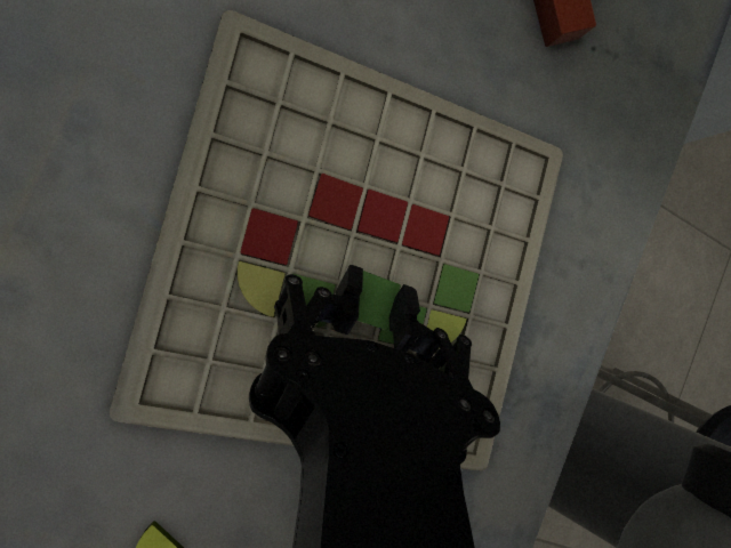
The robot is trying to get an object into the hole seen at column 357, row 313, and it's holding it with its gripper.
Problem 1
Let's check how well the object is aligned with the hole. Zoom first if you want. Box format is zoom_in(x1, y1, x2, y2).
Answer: zoom_in(290, 190, 460, 360)
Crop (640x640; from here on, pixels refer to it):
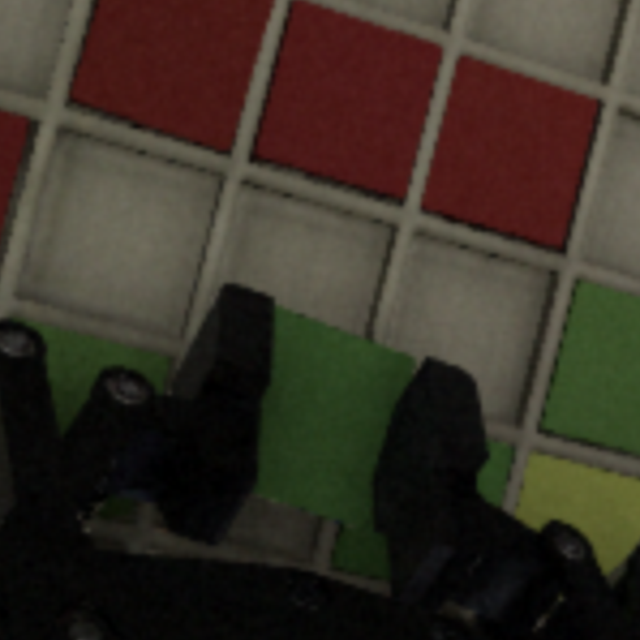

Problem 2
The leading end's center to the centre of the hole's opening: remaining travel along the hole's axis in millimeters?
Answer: Hard to tell at this size: roughly 12 to 34 mm. A closer look would help.

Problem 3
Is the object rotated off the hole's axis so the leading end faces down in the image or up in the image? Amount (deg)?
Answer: 7° down
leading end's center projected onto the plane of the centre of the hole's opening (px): [270, 401]
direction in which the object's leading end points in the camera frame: [-0.28, 0.09, 0.96]
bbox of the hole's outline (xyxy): [150, 362, 354, 566]
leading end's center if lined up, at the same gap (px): [285, 486]

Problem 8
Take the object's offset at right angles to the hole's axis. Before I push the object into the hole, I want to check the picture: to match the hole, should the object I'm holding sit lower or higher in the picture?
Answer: lower

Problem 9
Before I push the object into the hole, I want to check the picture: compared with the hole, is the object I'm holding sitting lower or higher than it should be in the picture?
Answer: higher
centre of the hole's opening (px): [254, 465]

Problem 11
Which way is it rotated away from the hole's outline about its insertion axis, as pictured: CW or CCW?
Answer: CW

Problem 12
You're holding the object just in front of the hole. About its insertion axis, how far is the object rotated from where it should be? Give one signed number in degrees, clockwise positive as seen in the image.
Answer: +5°
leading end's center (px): [302, 414]
